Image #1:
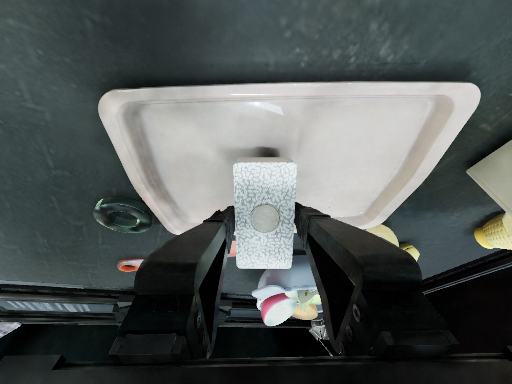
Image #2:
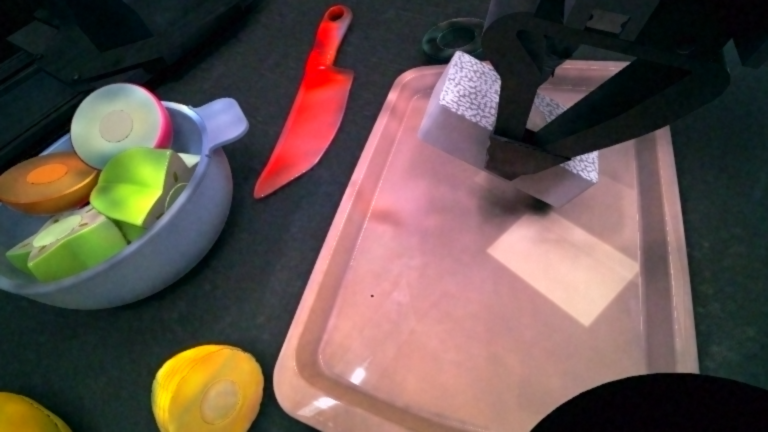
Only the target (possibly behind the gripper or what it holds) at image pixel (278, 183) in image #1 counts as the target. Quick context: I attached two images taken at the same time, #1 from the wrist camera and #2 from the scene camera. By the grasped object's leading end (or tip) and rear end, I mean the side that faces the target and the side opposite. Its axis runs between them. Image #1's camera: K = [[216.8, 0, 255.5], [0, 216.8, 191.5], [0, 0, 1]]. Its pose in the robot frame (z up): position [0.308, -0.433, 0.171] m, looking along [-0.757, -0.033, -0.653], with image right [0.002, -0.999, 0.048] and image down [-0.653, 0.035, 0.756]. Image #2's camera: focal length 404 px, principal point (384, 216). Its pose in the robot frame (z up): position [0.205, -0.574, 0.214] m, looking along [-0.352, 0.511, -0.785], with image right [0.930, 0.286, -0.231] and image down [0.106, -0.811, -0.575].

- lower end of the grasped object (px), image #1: (263, 207)
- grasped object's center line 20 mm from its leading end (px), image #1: (264, 218)
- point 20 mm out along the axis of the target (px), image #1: (281, 203)
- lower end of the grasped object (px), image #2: (496, 146)
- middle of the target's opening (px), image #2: (491, 201)
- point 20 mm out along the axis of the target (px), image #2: (490, 173)
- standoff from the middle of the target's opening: 23.7 mm
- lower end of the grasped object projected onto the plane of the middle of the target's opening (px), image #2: (496, 180)
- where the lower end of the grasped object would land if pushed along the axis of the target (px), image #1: (261, 183)

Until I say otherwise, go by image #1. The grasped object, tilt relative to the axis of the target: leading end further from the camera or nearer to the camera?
further

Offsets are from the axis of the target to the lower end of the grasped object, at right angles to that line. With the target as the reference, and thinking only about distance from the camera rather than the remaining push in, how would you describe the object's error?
Closer to the camera than the target

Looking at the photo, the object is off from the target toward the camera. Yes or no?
Yes
